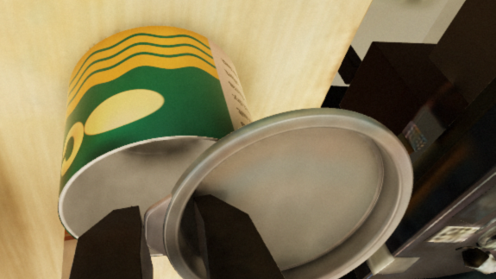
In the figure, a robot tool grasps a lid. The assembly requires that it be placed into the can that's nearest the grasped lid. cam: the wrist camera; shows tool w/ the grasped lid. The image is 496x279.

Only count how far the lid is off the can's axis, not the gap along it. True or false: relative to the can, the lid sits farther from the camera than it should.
False
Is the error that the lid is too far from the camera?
No
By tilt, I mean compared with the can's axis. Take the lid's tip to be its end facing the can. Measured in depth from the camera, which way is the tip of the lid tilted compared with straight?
Away from the camera
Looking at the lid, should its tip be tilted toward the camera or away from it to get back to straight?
toward
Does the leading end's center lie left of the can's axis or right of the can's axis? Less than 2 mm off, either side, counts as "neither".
right
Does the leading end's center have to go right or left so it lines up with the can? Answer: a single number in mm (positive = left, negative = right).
32
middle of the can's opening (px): (170, 207)
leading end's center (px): (281, 200)
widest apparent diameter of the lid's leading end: 213 px
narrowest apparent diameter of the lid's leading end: 146 px
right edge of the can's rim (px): (269, 183)
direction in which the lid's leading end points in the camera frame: [-0.19, -0.56, 0.81]
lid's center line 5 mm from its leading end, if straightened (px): (287, 215)
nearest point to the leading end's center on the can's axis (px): (174, 238)
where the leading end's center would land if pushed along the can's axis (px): (271, 169)
